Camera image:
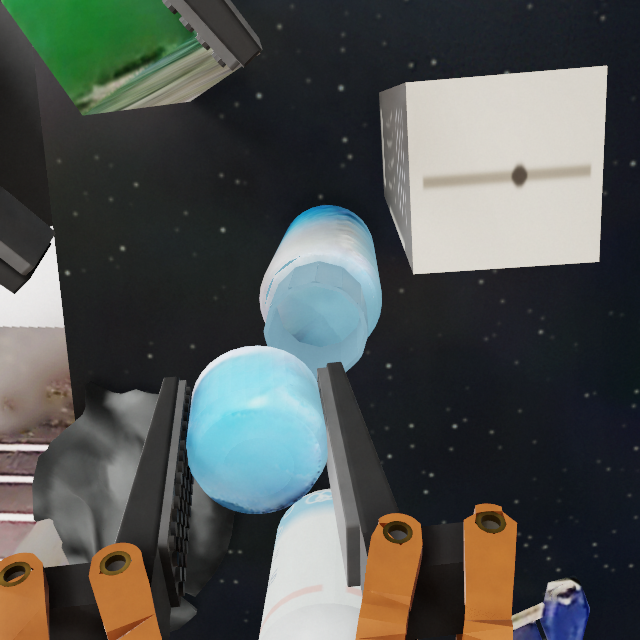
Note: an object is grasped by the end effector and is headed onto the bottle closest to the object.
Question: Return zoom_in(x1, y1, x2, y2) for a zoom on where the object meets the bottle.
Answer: zoom_in(70, 220, 420, 570)
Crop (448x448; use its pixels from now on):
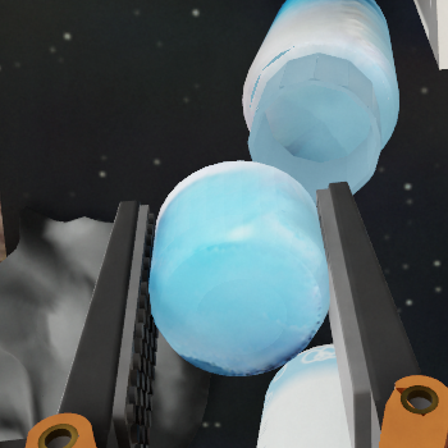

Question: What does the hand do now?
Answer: Swing the object's tail end 9° left and 4° toward the camera, pivoting on its leading end. Shift the object 12 mm right and 21 mm toward the camera. Then guide it straight on.
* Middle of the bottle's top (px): (314, 144)
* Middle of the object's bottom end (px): (239, 235)
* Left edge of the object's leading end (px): (156, 222)
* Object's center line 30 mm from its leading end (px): (241, 310)
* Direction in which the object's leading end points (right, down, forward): [-0.10, -0.40, 0.91]
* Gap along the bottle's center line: 16 mm
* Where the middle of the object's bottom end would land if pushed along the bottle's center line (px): (247, 209)
